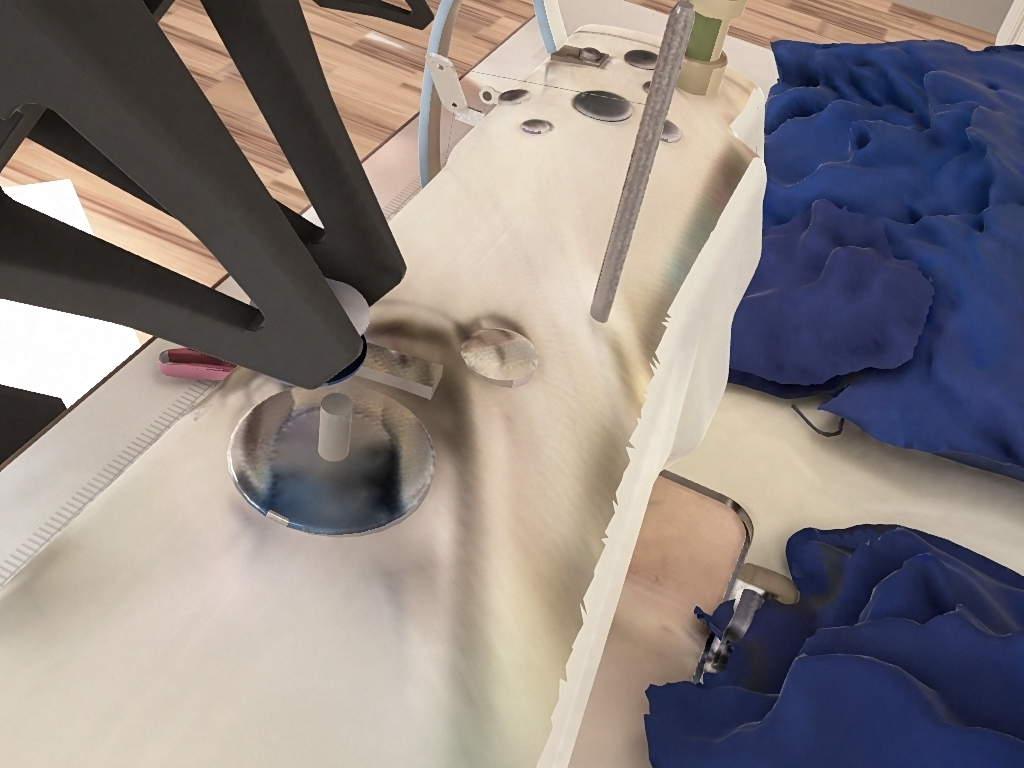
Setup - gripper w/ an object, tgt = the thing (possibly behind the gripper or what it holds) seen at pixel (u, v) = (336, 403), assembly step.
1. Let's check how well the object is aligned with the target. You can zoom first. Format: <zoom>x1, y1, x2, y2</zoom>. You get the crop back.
<zoom>190, 280, 380, 470</zoom>
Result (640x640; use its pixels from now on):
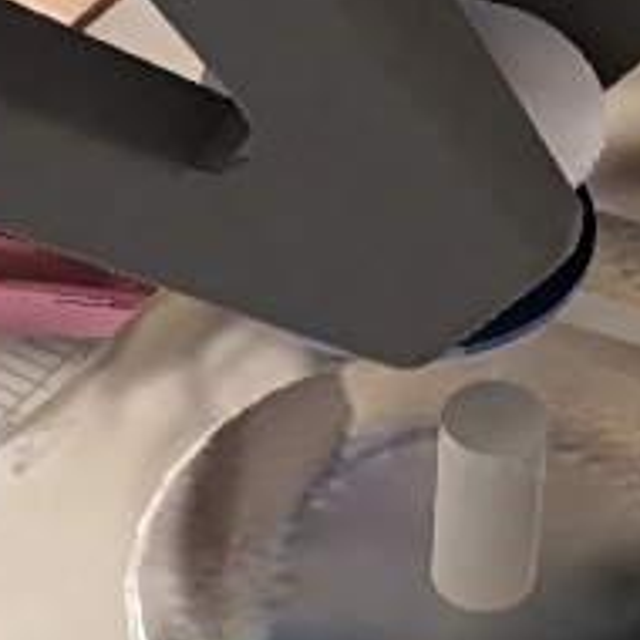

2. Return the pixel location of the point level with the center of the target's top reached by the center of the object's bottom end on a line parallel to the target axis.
(396, 273)

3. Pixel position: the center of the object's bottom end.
(398, 227)

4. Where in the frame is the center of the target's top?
(495, 417)

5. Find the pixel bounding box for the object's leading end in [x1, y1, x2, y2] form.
[198, 101, 594, 362]

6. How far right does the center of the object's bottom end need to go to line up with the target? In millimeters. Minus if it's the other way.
5.6

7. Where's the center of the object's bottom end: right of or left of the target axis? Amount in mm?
Left, 5.6 mm

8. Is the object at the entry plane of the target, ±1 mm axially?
No

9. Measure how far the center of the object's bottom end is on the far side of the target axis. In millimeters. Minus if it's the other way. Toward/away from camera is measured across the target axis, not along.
10.7

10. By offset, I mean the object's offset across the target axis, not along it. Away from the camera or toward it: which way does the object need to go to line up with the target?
toward

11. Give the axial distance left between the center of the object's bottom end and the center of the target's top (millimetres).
3.4 mm

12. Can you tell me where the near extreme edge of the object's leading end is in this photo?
(389, 362)

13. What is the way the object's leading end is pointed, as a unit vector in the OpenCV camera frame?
[-0.16, 0.72, 0.67]
